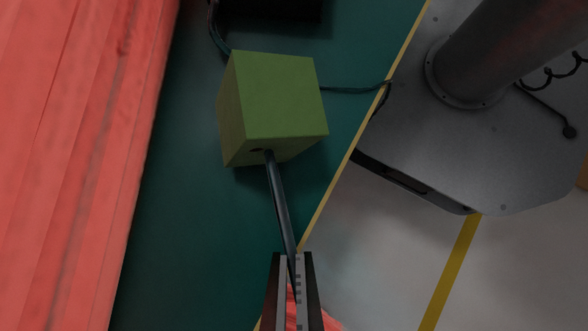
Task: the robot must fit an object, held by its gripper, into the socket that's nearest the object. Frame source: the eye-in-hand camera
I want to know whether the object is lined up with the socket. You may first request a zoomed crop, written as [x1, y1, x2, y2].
[220, 110, 320, 210]
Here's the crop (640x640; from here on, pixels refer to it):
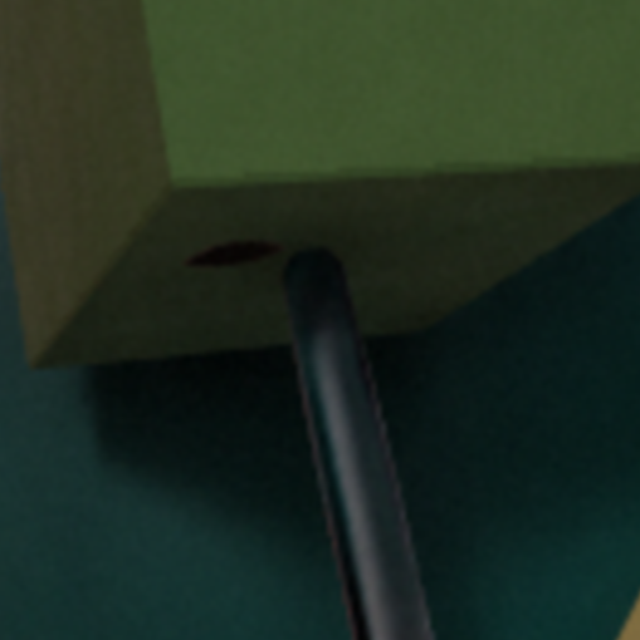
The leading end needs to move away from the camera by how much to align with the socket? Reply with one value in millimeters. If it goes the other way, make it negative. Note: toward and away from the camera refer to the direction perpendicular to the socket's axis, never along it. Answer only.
-2
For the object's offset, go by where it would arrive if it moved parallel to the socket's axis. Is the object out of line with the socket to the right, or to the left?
right
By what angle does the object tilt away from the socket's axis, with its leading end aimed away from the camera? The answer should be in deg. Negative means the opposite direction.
+4
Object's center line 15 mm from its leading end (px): (346, 423)
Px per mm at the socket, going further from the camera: 3.0
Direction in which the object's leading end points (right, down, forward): [-0.23, -0.95, 0.23]
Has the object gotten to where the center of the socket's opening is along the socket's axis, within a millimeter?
Yes
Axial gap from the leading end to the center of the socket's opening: 1 mm
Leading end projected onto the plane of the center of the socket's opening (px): (308, 248)
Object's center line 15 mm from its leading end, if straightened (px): (340, 427)
